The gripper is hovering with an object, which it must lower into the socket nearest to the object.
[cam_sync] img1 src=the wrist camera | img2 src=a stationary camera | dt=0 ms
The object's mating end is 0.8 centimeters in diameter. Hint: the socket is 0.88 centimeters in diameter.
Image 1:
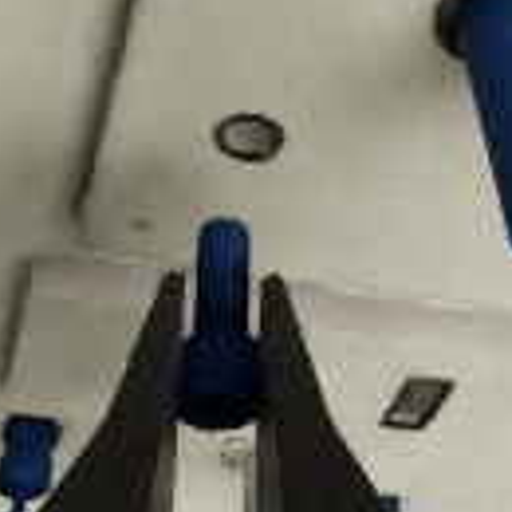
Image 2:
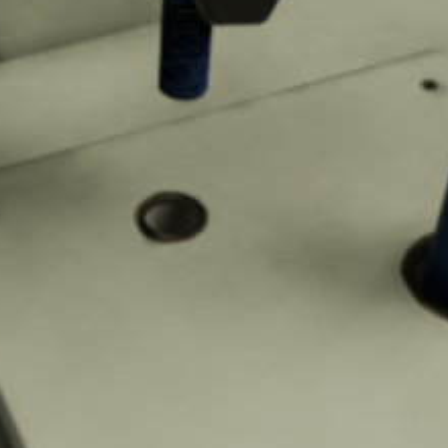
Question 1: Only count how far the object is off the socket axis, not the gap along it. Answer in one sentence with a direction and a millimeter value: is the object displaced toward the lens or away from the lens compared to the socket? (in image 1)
It is displaced 4.8 mm toward the lens.
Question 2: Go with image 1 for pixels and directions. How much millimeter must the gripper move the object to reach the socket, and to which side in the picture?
3.6 mm to the right
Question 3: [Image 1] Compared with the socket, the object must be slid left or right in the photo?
Right
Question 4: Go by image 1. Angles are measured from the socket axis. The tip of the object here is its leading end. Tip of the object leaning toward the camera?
No
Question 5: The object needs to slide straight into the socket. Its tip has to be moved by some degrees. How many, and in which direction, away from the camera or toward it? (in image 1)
2 degrees, toward the camera.
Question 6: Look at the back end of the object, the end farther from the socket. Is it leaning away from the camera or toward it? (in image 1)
Toward it
